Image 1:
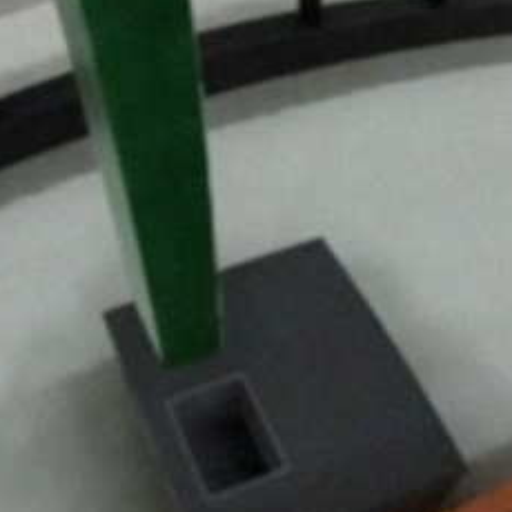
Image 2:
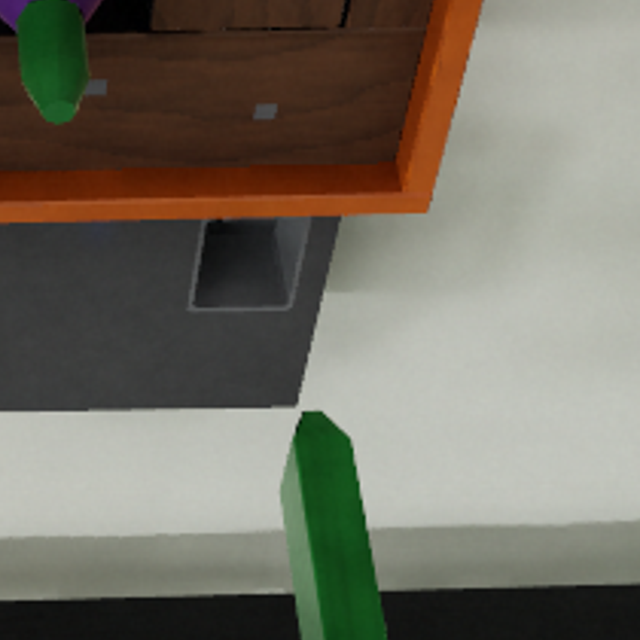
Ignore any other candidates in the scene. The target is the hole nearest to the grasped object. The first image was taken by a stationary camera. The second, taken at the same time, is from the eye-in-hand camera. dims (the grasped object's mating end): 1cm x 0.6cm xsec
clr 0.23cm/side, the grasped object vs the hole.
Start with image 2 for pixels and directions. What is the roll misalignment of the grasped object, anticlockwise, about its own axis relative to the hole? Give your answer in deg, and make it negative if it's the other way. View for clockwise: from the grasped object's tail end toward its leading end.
0
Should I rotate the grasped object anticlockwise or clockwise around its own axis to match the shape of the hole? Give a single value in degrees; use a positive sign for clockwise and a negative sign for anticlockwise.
0
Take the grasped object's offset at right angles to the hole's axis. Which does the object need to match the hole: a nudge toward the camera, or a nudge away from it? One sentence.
It needs a nudge toward the camera.
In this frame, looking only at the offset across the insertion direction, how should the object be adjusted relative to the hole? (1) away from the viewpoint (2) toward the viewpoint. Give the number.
2
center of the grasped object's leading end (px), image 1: (180,347)
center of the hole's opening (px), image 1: (225,434)
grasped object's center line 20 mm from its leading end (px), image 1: (156,207)
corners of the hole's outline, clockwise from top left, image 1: (169,403), (240,376), (285,466), (208,497)
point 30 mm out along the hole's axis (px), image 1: (215,291)
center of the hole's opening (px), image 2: (248,264)
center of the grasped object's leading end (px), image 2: (308,425)
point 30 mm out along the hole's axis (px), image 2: (285,490)
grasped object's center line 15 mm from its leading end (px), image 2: (328,547)
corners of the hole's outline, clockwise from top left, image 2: (206,221), (306,219), (287,306), (192,307)
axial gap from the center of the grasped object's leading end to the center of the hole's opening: 20.9 mm
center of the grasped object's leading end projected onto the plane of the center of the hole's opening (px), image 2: (280,272)
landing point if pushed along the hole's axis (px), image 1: (195,435)
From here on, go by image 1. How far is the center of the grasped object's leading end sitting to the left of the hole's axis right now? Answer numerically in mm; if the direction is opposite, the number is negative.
4.0
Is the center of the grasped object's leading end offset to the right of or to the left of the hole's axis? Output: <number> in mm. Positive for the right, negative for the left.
-4.0
